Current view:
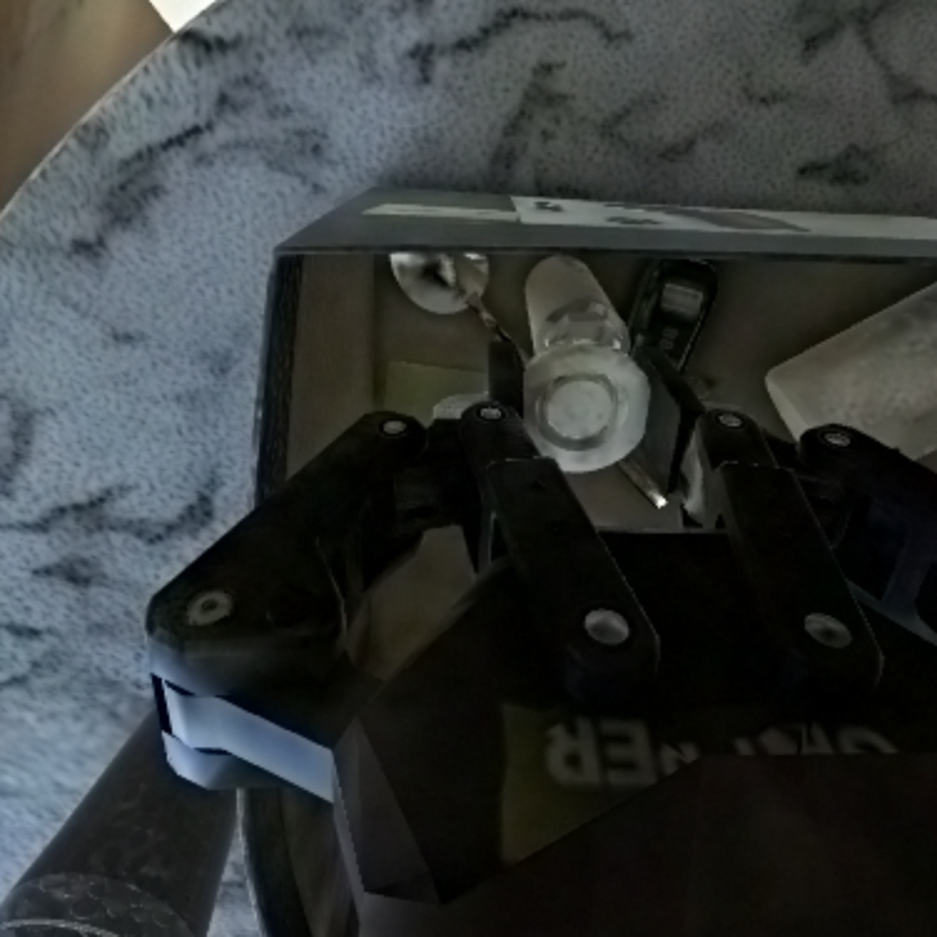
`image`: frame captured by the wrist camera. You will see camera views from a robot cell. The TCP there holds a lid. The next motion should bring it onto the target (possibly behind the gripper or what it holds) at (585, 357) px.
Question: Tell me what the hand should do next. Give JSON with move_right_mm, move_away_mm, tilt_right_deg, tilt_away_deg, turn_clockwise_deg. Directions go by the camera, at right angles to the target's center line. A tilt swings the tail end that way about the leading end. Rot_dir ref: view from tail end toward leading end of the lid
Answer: {"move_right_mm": 5.9, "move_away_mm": -0.6, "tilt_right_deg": -1, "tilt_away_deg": -5, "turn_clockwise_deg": 0}
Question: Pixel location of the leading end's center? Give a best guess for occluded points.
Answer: (573,388)
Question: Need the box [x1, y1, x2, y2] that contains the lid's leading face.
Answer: [518, 338, 627, 435]
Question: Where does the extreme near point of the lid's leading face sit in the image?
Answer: (557,341)
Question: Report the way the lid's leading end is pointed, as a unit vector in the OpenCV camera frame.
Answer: [-0.01, -0.38, 0.93]
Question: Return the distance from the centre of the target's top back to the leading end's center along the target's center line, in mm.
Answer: 16.6
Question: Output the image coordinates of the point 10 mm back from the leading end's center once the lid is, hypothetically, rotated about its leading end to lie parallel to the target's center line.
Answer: (577,404)
